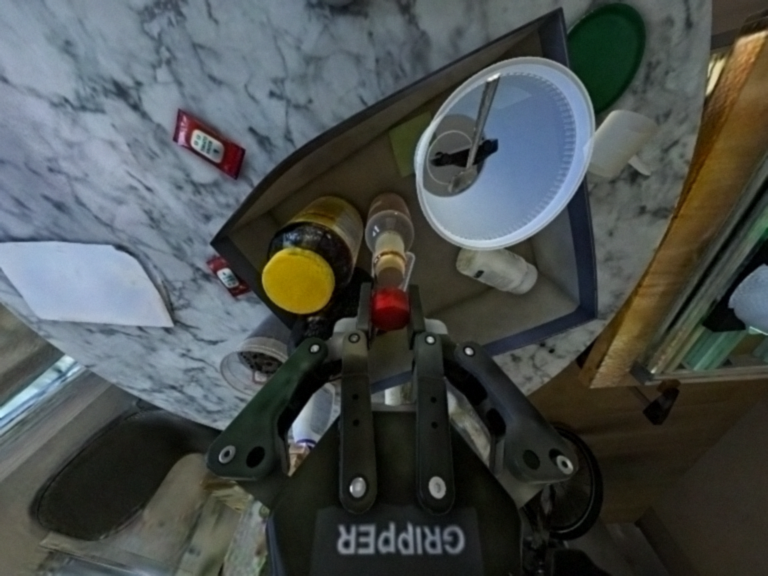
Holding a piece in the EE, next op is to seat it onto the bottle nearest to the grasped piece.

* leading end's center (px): (390, 301)
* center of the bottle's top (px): (390, 278)
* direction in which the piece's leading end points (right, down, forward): [0.01, -0.71, 0.70]
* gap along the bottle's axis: 21 mm
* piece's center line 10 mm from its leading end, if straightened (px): (390, 310)
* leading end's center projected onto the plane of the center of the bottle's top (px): (389, 284)
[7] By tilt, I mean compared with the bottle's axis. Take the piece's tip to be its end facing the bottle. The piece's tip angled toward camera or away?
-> toward
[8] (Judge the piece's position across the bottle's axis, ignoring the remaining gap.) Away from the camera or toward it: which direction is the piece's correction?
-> Toward the camera.
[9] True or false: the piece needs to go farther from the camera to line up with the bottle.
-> False
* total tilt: 13.5 degrees
